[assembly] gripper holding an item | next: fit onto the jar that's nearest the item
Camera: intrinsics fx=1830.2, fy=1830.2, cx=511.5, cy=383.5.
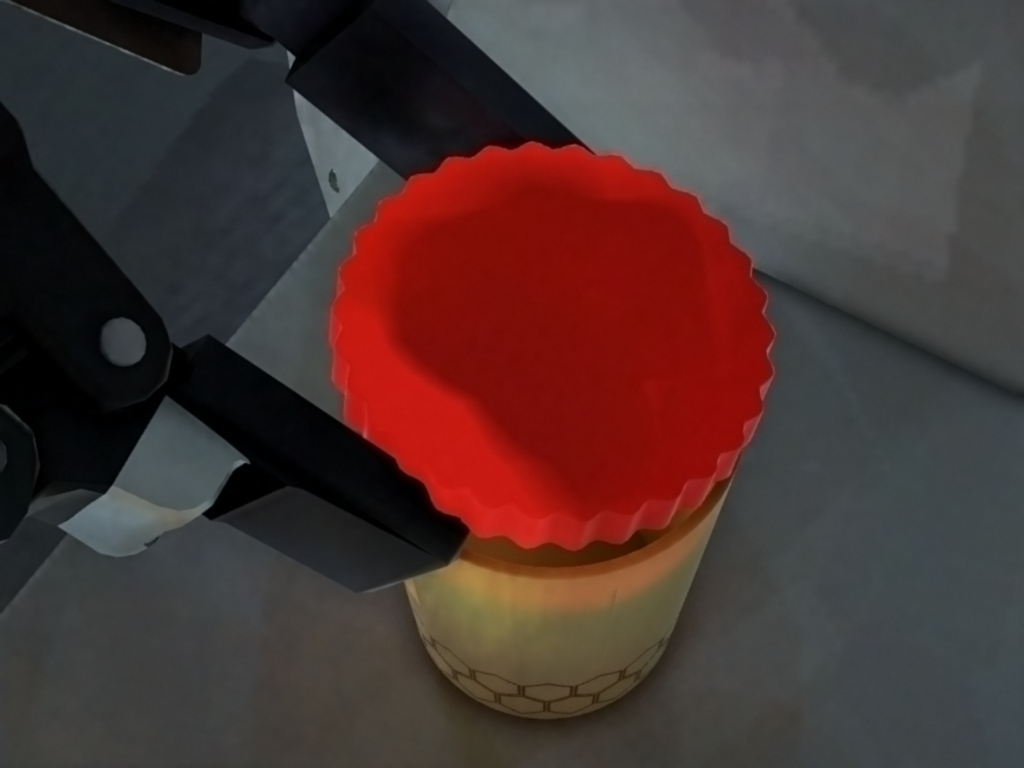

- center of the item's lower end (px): (547,354)
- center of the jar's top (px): (552,402)
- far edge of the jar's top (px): (557,244)
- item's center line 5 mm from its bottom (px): (553,331)
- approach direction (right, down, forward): [0.00, 0.53, 0.85]
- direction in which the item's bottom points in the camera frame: [-0.11, 0.50, 0.86]
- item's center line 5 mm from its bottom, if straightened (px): (548,330)
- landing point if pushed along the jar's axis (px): (547,370)
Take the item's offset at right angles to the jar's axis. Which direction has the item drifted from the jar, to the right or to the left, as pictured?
It has drifted to the left.
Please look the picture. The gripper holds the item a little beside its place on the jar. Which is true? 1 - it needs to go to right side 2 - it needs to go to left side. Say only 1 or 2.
1
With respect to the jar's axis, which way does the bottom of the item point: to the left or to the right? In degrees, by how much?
6° left
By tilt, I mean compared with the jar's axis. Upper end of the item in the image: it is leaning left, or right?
right
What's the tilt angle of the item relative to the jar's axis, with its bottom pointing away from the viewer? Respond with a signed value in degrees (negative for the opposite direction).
1
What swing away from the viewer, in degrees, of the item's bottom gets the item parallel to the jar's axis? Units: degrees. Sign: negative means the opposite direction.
-1
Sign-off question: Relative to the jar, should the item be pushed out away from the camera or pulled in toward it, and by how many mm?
In toward the camera, 4.3 mm
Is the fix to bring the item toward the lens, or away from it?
Toward the lens, 4.3 mm.
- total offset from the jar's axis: 4.4 mm
